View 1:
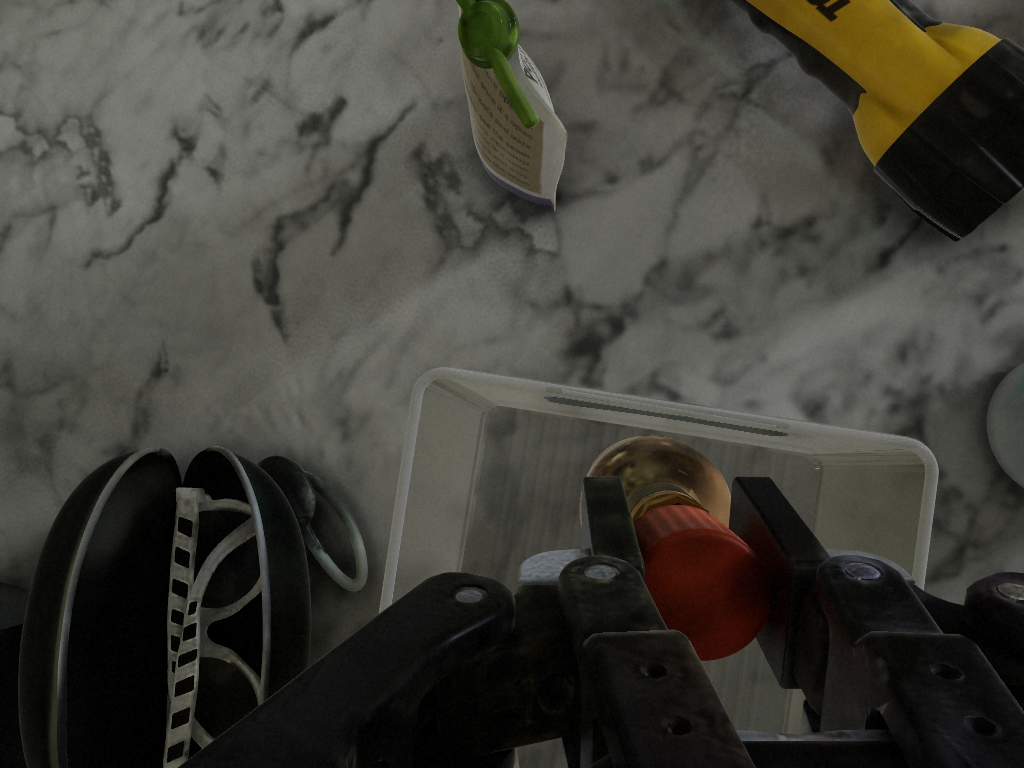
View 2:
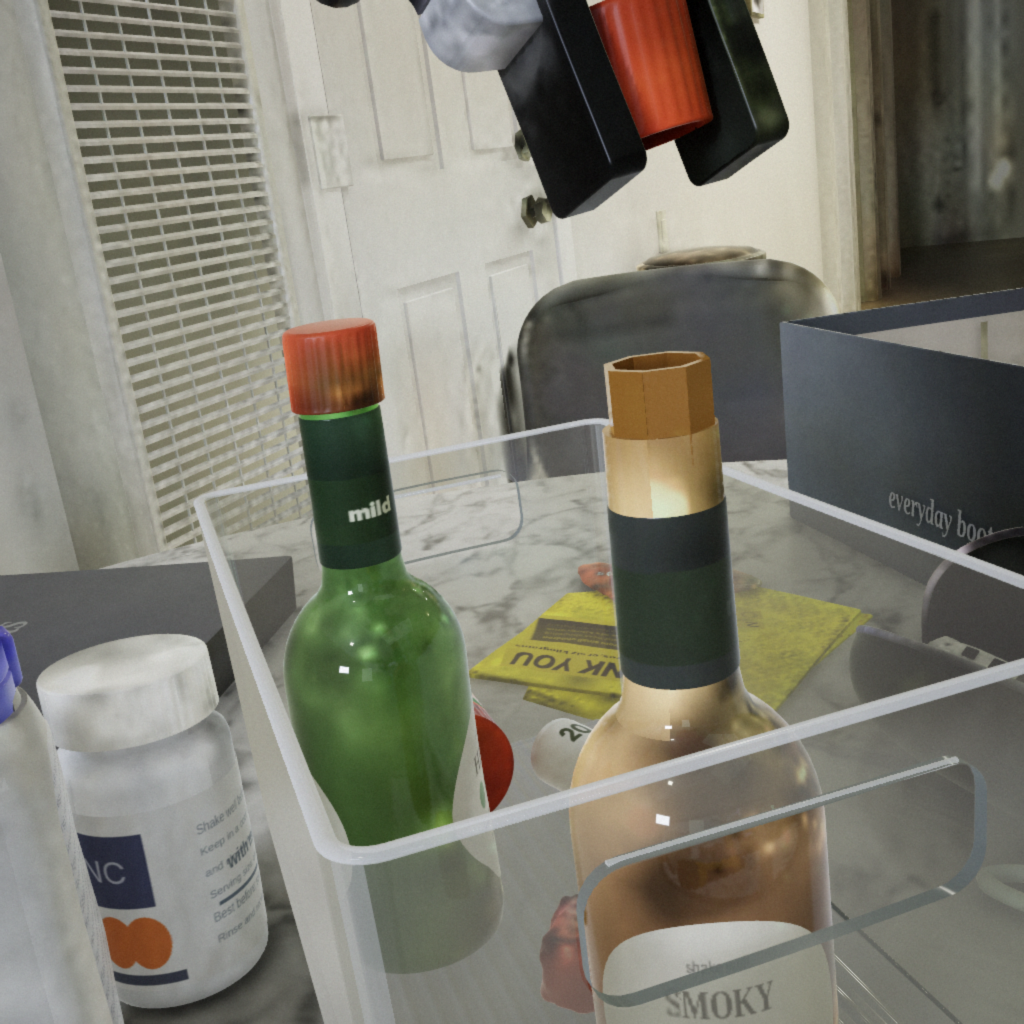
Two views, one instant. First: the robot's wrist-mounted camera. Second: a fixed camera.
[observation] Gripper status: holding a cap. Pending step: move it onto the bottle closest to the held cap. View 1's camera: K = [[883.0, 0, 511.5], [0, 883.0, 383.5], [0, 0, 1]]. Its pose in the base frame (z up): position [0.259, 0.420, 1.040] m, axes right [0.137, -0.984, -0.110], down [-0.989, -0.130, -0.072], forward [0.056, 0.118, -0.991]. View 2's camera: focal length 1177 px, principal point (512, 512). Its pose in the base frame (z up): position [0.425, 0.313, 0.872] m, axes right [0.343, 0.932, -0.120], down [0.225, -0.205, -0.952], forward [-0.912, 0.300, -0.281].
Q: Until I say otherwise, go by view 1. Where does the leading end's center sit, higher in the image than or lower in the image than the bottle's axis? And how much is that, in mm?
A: 1.0 mm lower
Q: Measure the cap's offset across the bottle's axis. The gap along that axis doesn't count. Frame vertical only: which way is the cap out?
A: Toward the bottom
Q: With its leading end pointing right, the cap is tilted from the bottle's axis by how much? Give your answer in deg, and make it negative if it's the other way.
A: -7
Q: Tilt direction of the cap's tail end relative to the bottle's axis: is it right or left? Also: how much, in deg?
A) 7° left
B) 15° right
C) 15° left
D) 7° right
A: D
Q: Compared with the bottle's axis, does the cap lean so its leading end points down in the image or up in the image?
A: Up
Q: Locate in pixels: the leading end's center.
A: (677, 564)
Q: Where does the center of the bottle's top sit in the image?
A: (675, 538)
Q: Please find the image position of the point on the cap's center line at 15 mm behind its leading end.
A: (695, 593)
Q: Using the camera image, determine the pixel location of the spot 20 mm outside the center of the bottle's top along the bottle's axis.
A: (683, 548)
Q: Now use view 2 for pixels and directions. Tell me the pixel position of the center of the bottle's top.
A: (656, 361)
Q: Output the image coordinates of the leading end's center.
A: (645, 143)
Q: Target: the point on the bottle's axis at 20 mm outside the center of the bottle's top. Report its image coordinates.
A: (646, 244)
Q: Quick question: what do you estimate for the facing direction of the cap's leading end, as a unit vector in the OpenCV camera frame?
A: [0.32, 0.94, 0.15]
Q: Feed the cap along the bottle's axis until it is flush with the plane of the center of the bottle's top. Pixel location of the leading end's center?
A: (664, 358)
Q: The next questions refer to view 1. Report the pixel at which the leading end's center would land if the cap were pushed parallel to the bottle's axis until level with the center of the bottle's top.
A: (665, 543)
